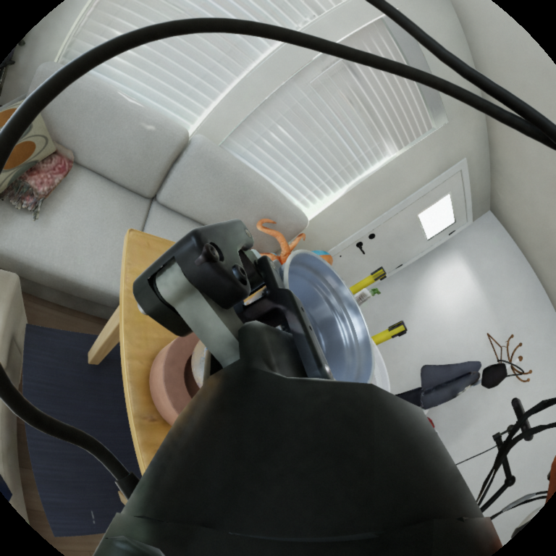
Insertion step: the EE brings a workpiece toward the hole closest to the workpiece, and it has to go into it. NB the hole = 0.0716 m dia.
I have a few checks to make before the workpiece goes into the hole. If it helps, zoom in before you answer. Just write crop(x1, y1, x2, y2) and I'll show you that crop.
crop(150, 200, 410, 460)
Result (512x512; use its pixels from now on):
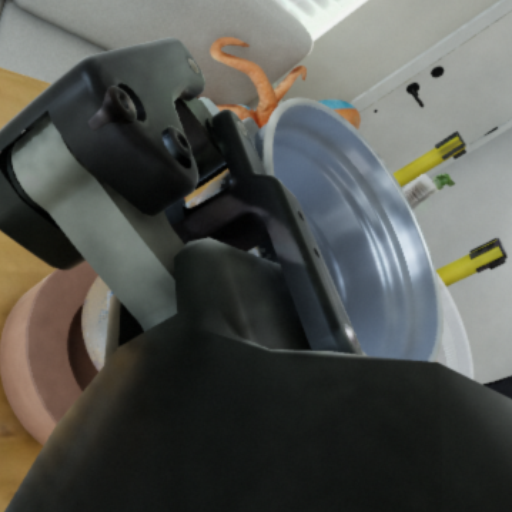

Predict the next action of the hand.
Move the workpiece 7.6 mm down in the image and 9.6 mm away from the camera. Then slide it straight in.

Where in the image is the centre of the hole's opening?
(128, 354)

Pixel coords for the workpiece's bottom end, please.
(142, 332)

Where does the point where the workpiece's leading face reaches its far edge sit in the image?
(189, 313)

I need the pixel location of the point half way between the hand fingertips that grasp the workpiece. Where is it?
(302, 238)

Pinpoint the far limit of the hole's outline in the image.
(174, 335)

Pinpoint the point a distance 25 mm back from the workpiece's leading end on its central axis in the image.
(175, 319)

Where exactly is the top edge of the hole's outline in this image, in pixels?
(102, 292)

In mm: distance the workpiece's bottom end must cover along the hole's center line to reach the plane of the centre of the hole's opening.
30.6 mm

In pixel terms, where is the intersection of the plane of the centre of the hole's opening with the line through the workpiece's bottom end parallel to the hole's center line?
(108, 346)
